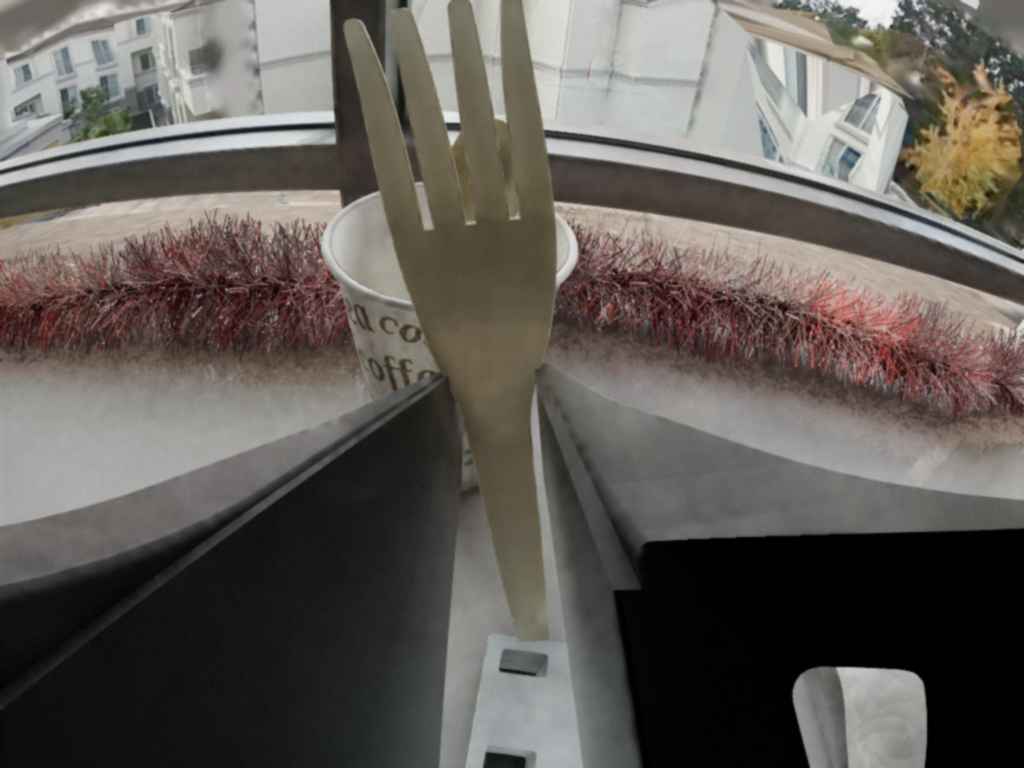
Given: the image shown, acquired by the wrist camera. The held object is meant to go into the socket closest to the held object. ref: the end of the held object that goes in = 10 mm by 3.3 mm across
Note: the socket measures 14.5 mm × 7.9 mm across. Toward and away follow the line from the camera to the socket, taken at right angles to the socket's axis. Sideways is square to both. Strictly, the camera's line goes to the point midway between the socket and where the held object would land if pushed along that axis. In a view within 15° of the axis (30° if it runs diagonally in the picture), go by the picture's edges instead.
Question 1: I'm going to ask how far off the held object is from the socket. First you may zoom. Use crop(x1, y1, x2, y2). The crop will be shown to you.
crop(470, 570, 600, 700)
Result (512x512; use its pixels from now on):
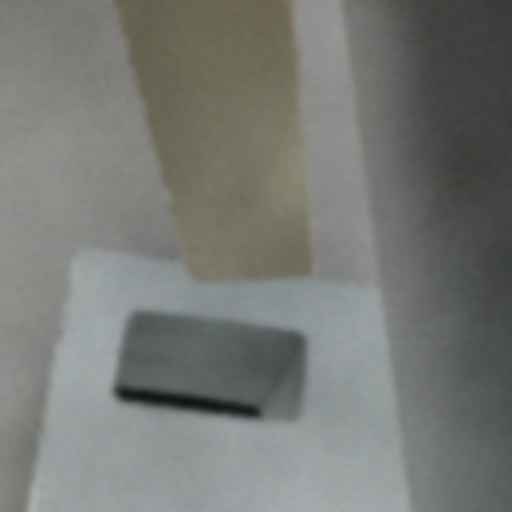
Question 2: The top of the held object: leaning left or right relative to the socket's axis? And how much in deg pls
13° left
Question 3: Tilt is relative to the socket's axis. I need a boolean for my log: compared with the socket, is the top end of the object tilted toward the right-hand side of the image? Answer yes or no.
no
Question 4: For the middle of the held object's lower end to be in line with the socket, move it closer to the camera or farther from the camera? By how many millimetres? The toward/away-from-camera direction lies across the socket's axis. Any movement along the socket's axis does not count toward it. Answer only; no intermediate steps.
6.8 mm closer
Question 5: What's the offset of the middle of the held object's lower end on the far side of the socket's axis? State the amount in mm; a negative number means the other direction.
6.8
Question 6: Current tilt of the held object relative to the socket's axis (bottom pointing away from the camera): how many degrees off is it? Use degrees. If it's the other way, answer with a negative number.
-1
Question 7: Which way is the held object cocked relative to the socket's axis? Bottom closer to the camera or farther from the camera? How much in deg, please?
1° closer
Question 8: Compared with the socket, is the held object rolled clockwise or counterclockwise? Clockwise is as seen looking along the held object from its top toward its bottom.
Counterclockwise
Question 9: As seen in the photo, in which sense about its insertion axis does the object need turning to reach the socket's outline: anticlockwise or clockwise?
clockwise
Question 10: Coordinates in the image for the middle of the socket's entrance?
[212, 365]
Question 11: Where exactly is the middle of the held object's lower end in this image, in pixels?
[252, 262]
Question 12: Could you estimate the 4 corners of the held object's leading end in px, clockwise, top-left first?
[188, 247], [315, 239], [318, 276], [189, 284]
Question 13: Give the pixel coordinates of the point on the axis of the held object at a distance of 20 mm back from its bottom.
[232, 147]
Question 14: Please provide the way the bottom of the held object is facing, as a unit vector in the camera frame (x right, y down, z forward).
[0.10, 0.78, 0.62]
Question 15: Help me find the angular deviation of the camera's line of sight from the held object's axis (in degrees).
24
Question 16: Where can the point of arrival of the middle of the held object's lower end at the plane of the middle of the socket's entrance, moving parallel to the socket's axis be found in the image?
[240, 289]
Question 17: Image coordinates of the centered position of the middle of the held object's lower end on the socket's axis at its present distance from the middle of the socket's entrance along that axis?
[224, 341]
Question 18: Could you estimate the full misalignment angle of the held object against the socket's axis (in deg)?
13
